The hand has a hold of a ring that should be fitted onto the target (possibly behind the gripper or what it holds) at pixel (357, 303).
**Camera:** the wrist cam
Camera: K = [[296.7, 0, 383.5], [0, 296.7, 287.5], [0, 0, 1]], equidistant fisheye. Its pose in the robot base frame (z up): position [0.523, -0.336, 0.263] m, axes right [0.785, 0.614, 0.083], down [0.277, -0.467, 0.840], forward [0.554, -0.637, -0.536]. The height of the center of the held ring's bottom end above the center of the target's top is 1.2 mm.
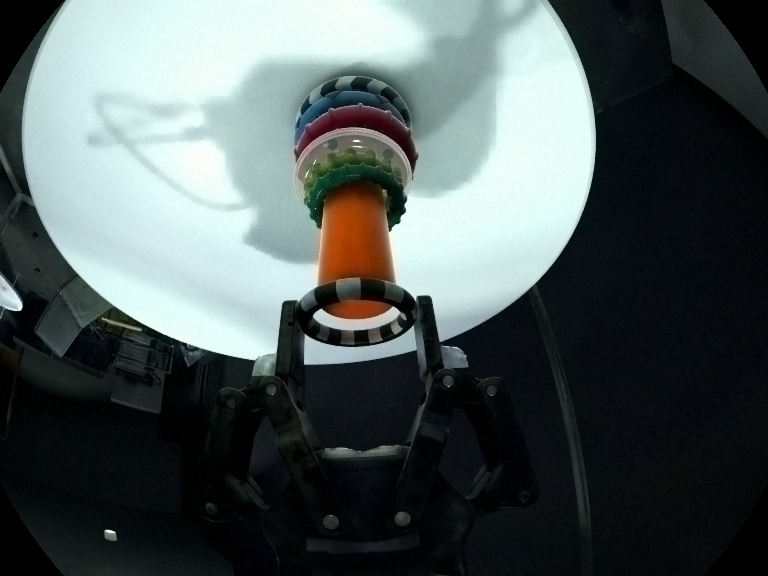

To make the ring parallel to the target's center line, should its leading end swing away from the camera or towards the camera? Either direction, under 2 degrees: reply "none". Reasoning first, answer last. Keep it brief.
If it were straight, the ring would be seen about 61° from end-on
It's seen about 61° from end-on
Its tail end leans 61 - 61 = 0°
Answer: none
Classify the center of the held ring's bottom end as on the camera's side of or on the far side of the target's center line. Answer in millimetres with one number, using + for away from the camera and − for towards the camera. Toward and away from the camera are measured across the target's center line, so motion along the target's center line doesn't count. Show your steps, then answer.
Leading end at (356, 308), target at (357, 303)
Gap along the axis ≈ 1.2 mm
Pushed straight on, it lands at (356, 306)
Its miss has a component of 2.9 px away from the camera
Scale that way ≈ 0.99 px/mm
Offset = 2.9 / 0.99 = 2.9 mm
Answer: 2.9
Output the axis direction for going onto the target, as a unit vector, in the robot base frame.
[0.00, 0.00, -1.00]
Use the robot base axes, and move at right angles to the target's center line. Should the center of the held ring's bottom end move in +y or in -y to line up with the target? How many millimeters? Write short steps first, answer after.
Move right ≈ 0.7 mm, along [0.82, 0.57, 0.00]
Move away from the camera ≈ -2.9 mm, along [0.57, -0.82, 0.00]
y: 0.7 × 0.57 + -2.9 × -0.82 = 2.8 mm
Answer: +y, 2.8 mm
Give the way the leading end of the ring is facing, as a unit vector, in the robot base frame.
[0.00, -0.01, -1.00]
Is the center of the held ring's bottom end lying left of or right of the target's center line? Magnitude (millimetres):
left, 0.7 mm
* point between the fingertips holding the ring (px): (356, 298)
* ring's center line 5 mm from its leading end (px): (356, 317)
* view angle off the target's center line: 60 degrees
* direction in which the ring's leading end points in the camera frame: [-0.09, -0.84, 0.54]
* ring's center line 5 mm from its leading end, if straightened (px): (356, 317)
